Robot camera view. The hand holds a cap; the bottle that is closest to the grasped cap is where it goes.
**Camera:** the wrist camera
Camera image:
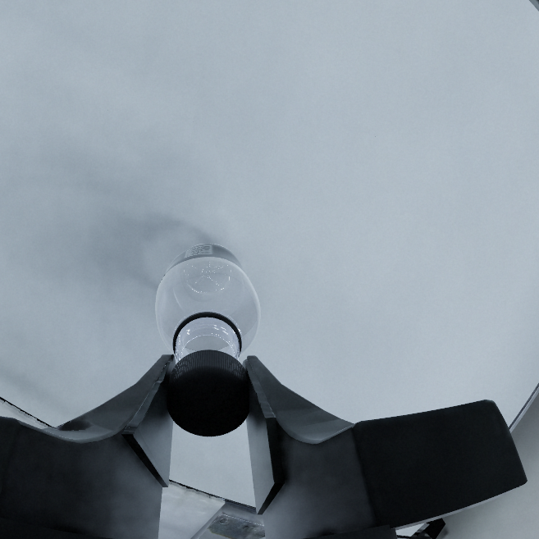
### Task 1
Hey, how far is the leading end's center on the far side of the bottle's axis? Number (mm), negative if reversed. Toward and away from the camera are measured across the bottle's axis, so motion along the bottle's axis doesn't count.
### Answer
3.2

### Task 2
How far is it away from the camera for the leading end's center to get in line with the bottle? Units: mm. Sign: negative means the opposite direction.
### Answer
-3.2

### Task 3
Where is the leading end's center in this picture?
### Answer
[209, 384]

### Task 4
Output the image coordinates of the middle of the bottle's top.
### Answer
[207, 360]

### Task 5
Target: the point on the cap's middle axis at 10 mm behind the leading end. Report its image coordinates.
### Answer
[208, 399]

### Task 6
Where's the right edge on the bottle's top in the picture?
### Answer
[238, 359]

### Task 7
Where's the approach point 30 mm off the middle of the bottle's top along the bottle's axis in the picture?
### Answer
[208, 400]

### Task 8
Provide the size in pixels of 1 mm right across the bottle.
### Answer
2.5

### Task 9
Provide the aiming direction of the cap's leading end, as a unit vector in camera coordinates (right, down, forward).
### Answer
[-0.04, -0.23, 0.97]

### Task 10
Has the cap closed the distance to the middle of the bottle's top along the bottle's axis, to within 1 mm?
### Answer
no

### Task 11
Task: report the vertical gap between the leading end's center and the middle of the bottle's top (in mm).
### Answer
14.4 mm

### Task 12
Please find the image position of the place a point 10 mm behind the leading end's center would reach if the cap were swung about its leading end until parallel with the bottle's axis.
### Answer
[209, 399]

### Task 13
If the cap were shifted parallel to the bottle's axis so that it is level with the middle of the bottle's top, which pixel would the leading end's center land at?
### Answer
[208, 367]
